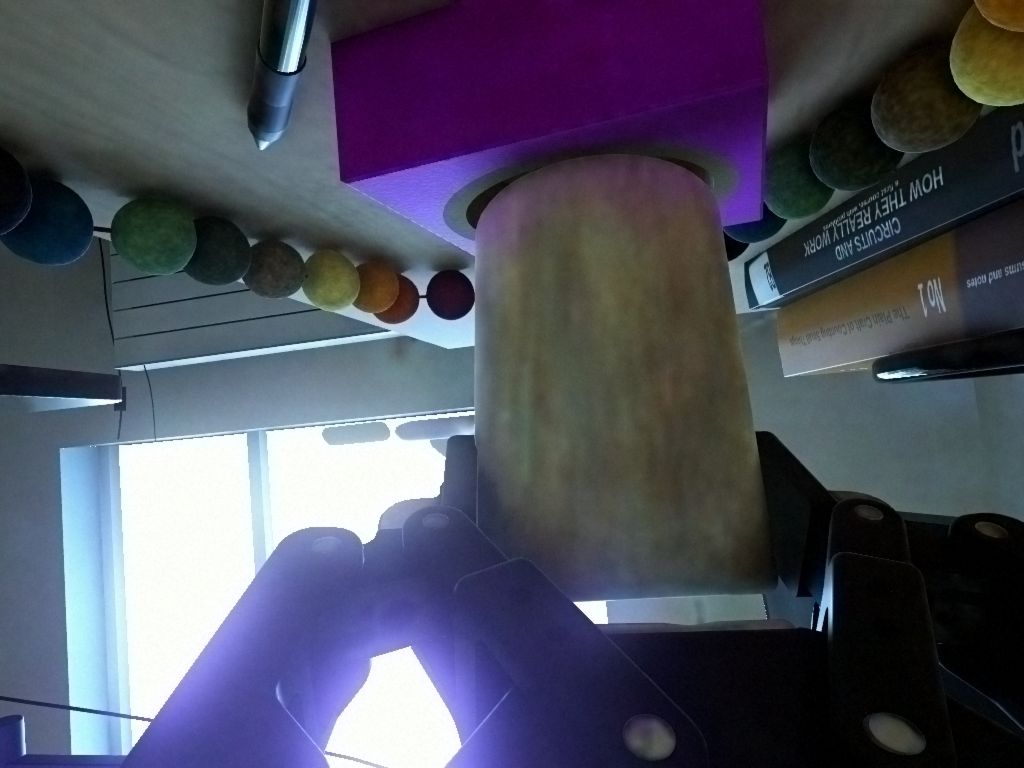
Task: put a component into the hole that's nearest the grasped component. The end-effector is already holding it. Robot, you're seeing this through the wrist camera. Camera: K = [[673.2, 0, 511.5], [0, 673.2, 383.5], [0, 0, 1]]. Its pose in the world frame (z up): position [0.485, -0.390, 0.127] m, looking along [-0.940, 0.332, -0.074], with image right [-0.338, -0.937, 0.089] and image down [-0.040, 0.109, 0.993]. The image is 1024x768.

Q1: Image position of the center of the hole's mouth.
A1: x=588, y=206
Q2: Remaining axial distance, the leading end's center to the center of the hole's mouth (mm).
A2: 9 mm
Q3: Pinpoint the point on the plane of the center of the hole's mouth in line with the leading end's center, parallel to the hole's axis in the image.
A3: x=591, y=197
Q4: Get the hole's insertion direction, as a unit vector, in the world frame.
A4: [0.00, 0.00, -1.00]
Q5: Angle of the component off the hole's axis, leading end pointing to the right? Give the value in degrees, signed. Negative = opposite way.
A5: 0.7
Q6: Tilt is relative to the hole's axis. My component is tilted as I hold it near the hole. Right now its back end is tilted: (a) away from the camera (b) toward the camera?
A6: b
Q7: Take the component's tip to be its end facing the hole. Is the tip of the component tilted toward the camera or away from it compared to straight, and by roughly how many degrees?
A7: Away from the camera, 15.6°
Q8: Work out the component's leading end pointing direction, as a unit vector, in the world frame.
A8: [-0.27, 0.04, -0.96]
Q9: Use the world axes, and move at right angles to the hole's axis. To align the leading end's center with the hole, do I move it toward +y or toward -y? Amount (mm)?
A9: +y, 3 mm
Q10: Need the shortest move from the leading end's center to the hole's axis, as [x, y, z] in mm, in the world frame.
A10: [-7.1, 2.7, 0.0]
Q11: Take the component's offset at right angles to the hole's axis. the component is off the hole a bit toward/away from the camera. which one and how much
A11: toward, 7 mm
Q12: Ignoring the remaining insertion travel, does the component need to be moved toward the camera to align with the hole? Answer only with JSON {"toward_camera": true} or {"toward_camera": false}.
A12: {"toward_camera": false}
